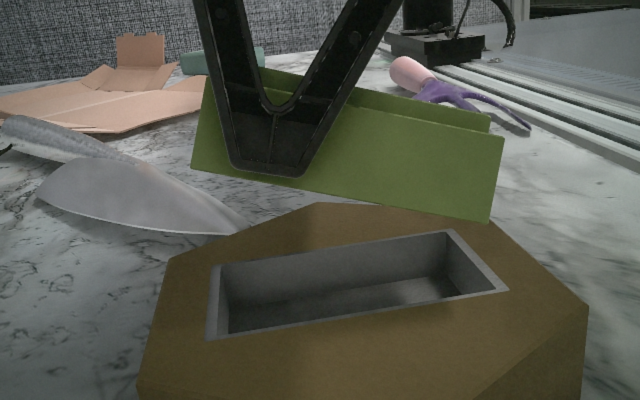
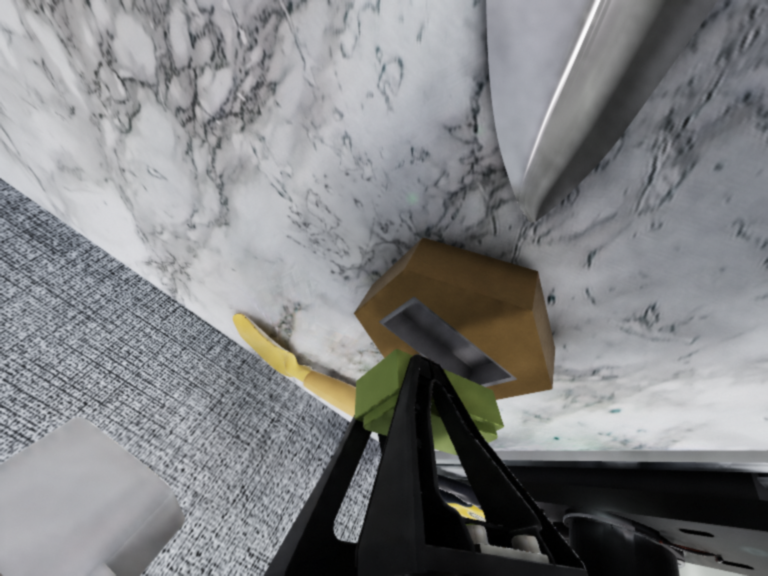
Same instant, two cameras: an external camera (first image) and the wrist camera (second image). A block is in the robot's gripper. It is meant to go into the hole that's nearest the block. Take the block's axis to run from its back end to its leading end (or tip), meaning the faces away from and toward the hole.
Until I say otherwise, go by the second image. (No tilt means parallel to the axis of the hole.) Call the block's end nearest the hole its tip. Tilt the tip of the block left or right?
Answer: Right
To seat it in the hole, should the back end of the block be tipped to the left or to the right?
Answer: left
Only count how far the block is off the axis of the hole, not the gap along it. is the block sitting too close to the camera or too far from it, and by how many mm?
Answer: too far from the camera, 1.0 mm
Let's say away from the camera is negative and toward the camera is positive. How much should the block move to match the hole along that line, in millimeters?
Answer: +1.0 mm
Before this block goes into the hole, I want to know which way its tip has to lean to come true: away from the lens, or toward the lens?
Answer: Toward the lens
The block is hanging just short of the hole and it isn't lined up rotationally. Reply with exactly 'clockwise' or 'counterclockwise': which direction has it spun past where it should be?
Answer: clockwise
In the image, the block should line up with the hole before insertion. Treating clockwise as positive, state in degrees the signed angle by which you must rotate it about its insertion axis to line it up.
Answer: -4°
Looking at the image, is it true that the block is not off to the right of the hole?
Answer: Yes
